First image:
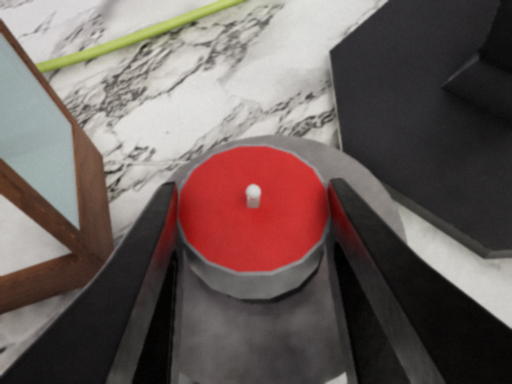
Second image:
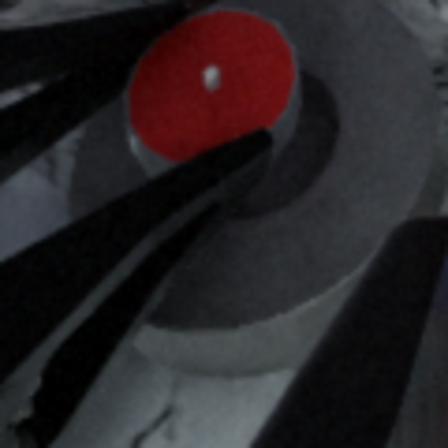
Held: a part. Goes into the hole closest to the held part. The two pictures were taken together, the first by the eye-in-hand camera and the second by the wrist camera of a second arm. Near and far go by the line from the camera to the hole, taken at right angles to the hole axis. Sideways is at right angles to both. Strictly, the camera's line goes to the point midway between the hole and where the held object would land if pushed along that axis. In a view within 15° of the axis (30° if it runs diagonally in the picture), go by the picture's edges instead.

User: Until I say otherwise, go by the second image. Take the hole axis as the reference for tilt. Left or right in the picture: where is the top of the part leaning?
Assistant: Right
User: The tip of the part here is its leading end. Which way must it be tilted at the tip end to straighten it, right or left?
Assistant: right
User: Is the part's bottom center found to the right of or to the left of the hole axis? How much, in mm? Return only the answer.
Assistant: 6.5 mm left
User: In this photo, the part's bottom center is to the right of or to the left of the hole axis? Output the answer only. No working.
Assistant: left
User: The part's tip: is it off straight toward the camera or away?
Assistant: Away, by 7°.
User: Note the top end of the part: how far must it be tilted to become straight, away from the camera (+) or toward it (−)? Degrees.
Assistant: 7°
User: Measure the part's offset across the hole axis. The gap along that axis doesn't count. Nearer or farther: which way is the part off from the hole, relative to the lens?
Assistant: Nearer
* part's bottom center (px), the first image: [253, 231]
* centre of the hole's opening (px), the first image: [262, 243]
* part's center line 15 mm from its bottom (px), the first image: [253, 200]
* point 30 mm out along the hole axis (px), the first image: [248, 194]
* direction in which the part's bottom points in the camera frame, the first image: [0.00, 0.57, 0.82]
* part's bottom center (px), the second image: [217, 111]
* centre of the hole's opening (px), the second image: [259, 139]
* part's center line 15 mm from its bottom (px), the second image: [212, 81]
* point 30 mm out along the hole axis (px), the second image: [236, 75]
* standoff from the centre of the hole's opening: 22.0 mm
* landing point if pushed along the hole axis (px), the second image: [235, 157]
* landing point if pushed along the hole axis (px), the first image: [263, 262]
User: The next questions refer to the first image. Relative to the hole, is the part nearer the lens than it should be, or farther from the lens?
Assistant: Nearer
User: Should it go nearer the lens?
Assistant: No
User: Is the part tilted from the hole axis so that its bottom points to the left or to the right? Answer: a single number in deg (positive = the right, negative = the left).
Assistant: -8
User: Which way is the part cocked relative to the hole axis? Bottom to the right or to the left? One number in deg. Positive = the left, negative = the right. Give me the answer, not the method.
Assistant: 8
